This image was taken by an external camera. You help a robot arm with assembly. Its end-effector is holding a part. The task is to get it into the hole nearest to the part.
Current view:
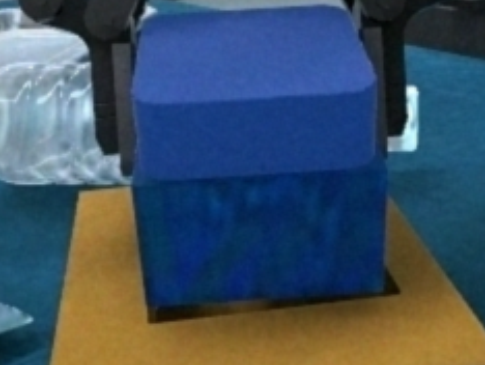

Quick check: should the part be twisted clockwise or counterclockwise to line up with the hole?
counterclockwise

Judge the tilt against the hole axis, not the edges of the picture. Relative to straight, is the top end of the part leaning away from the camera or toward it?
It leans 9 degrees toward the camera.
